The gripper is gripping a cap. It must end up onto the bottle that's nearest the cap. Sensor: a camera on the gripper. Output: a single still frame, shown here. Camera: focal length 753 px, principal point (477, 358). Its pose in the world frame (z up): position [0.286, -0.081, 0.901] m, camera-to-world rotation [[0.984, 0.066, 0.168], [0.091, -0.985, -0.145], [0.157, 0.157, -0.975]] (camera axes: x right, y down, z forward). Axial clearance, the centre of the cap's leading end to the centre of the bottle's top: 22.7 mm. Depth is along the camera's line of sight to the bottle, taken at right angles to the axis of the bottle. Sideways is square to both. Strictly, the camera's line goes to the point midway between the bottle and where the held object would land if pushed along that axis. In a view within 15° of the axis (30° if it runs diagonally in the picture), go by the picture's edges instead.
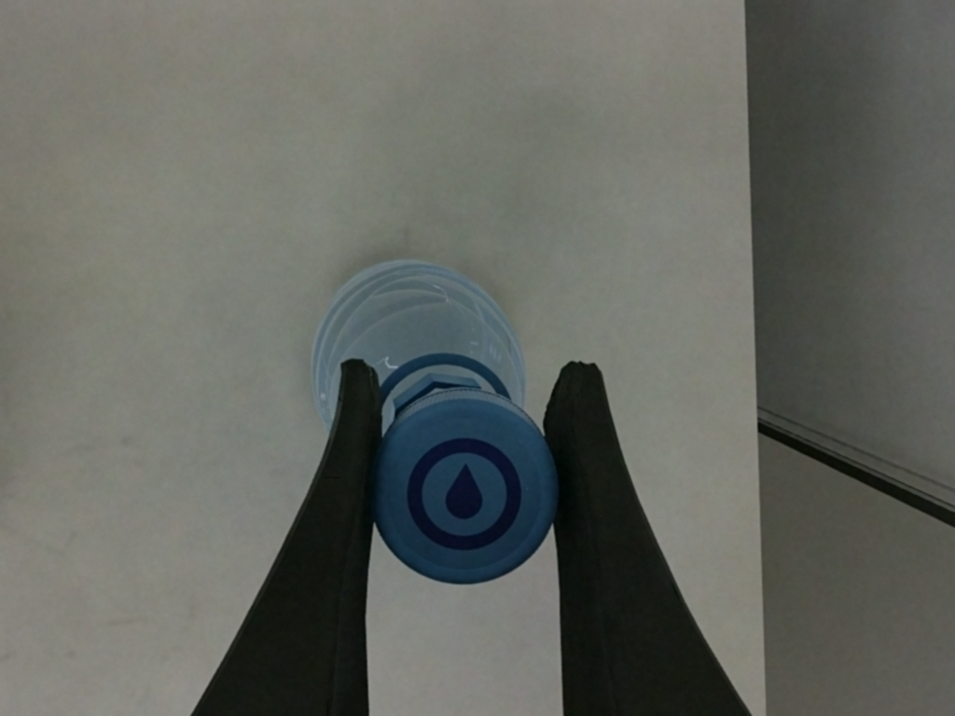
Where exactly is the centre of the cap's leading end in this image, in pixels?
(463, 475)
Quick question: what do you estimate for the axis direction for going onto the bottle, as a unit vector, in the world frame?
[0.00, 0.00, -1.00]
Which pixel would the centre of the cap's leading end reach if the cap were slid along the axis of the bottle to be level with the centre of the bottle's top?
(448, 441)
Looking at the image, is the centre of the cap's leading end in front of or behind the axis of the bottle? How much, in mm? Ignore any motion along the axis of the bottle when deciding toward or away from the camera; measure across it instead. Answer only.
0.2 mm behind
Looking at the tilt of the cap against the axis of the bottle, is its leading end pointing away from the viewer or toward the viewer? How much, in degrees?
7° away
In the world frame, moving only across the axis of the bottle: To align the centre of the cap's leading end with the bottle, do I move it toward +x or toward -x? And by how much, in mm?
0.0 mm
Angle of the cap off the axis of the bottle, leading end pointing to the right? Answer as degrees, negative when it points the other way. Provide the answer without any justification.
+5
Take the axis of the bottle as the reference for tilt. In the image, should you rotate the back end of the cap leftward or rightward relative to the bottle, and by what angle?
Rightward, 5°
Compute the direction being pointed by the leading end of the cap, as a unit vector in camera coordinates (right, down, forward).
[-0.03, -0.08, 1.00]
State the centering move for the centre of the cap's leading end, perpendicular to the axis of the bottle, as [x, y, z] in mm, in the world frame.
[0.0, 0.3, 0.0]
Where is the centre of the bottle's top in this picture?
(448, 439)
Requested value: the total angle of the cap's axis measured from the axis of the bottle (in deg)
9
